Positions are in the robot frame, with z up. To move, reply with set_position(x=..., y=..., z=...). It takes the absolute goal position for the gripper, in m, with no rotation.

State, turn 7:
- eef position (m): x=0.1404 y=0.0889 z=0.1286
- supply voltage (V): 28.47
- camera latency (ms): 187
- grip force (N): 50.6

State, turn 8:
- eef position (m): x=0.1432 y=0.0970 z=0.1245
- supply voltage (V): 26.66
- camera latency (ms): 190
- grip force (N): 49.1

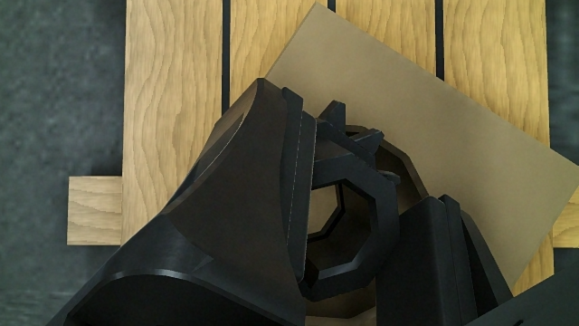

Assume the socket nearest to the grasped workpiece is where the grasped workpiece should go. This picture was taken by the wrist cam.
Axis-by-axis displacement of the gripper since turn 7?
x=0.0028 y=0.0081 z=-0.0041
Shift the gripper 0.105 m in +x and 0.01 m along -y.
set_position(x=0.2482, y=0.0870, z=0.1245)
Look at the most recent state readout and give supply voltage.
26.66 V
